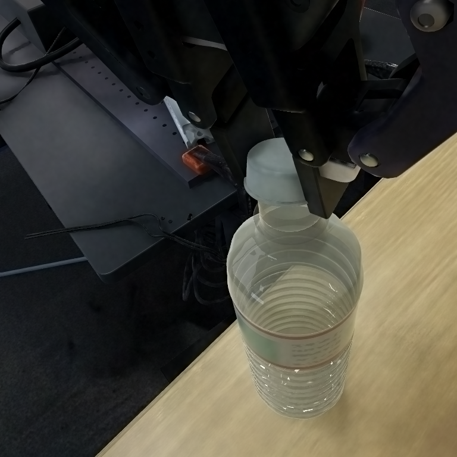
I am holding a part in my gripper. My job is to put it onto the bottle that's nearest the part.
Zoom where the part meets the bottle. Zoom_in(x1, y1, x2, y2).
zoom_in(220, 130, 380, 290)
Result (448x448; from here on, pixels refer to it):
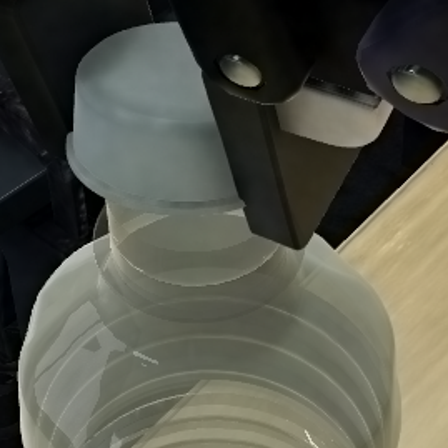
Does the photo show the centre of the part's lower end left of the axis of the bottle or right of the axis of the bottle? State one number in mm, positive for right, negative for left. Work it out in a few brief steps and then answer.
Bottom at (177, 151), bottle at (197, 217)
Gap along the axis ≈ 15.6 mm
Pushed straight on, it lands at (182, 229)
Its miss has a component of 15.7 px left
Scale that way ≈ 7.12 px/mm
Offset = 15.7 / 7.12 = 2.2 mm
Answer: -2.2
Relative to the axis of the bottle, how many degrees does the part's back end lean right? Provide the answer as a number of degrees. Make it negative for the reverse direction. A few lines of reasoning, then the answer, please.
Bottom at (177, 151)
10 mm back along its center line: (182, 85)
If it were straight, that would be at (174, 95)
The difference has a component of 8.7 px right
At about 8.03 px/mm, that's 8.7 / 8.03 = 1.1 mm
Its back end leans asin(1.1 / 10) = 6° that way, so its bottom points left
Answer: 6
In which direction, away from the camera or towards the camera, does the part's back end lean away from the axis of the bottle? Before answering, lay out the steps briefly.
Bottom at (177, 151)
10 mm back along its center line: (182, 85)
If it were straight, that would be at (174, 95)
The difference has a component of 10.9 px away from the camera
At about 5.41 px/mm, that's 10.9 / 5.41 = 2.0 mm
Its back end leans asin(2.0 / 10) = 12° that way, so its bottom points towards the camera
Answer: Away
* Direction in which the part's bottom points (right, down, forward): [0.02, 0.78, 0.63]
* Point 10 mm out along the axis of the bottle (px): (195, 168)
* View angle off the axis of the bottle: 42°
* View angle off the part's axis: 57°
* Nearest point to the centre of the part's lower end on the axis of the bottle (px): (193, 138)
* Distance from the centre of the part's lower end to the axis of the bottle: 3.1 mm
